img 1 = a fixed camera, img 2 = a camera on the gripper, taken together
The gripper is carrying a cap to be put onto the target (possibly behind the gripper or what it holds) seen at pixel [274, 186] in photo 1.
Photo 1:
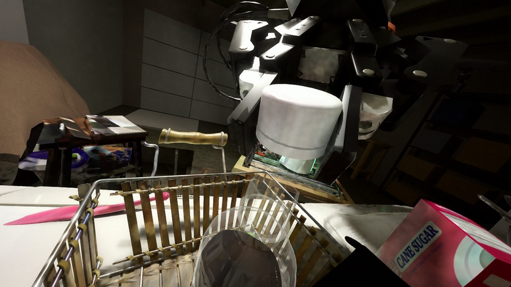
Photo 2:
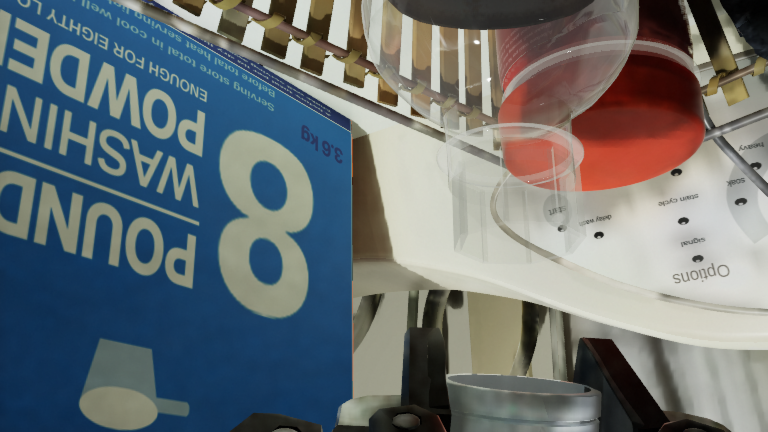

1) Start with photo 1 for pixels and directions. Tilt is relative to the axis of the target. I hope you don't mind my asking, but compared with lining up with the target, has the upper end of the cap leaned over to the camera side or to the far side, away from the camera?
Camera side

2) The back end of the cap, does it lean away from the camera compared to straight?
No

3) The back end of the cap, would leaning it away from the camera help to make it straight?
Yes

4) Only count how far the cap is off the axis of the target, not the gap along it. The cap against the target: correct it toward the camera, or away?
away

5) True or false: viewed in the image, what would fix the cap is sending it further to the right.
True

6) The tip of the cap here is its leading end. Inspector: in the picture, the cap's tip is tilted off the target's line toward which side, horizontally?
Right

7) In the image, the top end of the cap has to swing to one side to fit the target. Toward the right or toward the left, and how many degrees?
Toward the right, 4.8°
